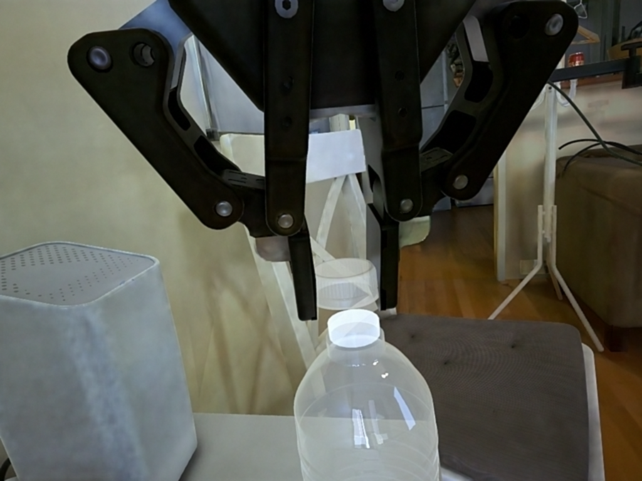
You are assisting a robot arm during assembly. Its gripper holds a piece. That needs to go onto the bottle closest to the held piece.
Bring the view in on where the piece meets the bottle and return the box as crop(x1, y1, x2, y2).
crop(280, 240, 430, 390)
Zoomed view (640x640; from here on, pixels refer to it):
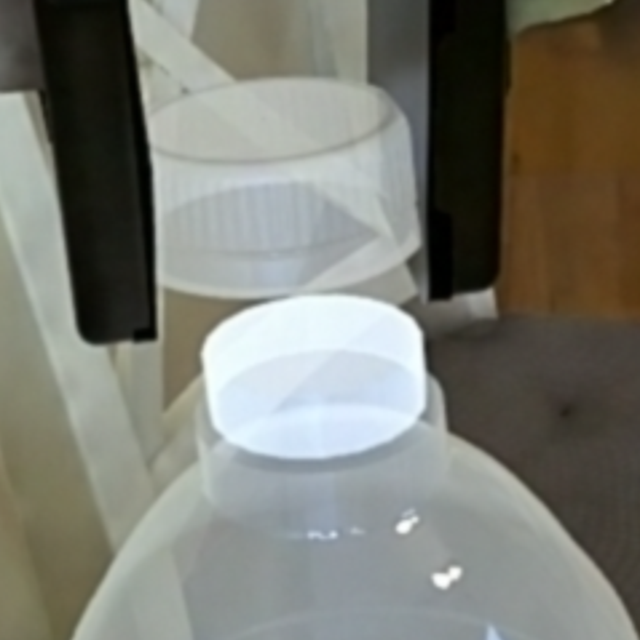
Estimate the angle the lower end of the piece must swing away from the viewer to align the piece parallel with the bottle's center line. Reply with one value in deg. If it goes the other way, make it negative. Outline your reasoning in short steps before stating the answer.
Lower end at (275, 234)
10 mm back along its center line: (265, 132)
If it were straight, that would be at (264, 132)
The difference has a component of 0.3 px away from the viewer
At about 3.65 px/mm, that's 0.3 / 3.65 = 0.1 mm
Its back end leans asin(0.1 / 10) = 1° that way, so its lower end points toward the viewer
Final answer: 1
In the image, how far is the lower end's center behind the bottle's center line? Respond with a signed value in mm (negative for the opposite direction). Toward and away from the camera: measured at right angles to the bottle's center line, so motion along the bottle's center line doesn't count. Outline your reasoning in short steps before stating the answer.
Lower end at (275, 234), bottle at (311, 341)
Gap along the axis ≈ 15.3 mm
Pushed straight on, it lands at (292, 383)
Its miss has a component of 39.9 px toward the viewer
Scale that way ≈ 4.86 px/mm
Offset = 39.9 / 4.86 = 8.2 mm
Final answer: -8.2
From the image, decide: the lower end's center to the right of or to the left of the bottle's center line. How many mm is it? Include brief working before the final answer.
Lower end at (275, 234), bottle at (311, 341)
Gap along the axis ≈ 15.3 mm
Pushed straight on, it lands at (292, 383)
Its miss has a component of 23.2 px to the left
Scale that way ≈ 10.33 px/mm
Offset = 23.2 / 10.33 = 2.2 mm
Final answer: left, 2.2 mm
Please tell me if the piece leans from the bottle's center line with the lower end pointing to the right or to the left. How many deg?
left, 1°
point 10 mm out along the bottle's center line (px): (301, 249)
